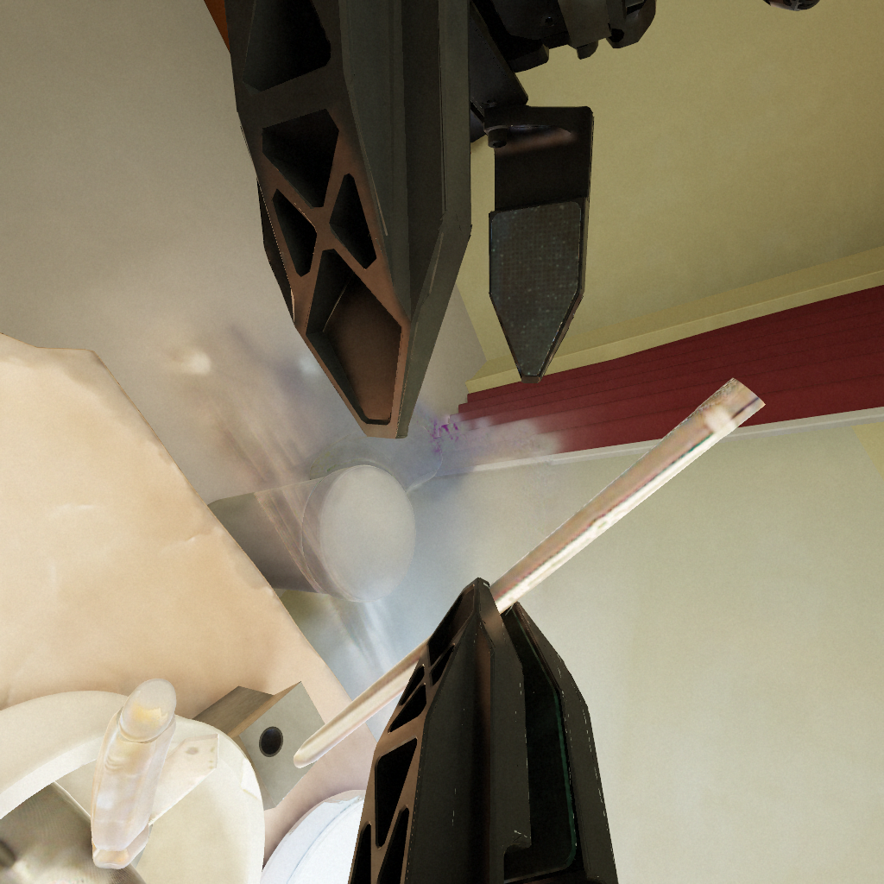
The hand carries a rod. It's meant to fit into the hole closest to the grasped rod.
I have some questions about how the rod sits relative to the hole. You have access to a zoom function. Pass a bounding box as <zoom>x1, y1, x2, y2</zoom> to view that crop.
<zoom>200, 710, 370, 880</zoom>
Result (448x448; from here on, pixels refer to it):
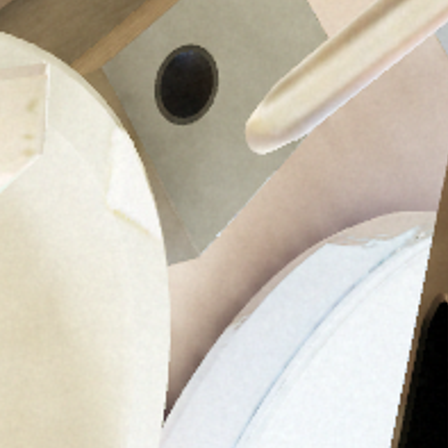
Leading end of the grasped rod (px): (262, 131)
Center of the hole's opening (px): (187, 84)
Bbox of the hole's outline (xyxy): [160, 50, 213, 118]
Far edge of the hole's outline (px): (213, 74)
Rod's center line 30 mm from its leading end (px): (383, 32)
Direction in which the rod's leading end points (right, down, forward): [-0.61, 0.68, 0.40]
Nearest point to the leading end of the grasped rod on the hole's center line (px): (304, 35)
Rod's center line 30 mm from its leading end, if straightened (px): (400, 82)
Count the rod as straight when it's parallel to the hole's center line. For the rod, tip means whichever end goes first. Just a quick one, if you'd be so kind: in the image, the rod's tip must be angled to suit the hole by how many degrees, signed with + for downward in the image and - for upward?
-10.5°
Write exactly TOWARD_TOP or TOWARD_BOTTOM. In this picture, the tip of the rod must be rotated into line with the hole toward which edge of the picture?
TOWARD_TOP
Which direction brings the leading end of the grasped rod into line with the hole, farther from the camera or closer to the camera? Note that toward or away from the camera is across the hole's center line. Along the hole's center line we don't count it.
Farther
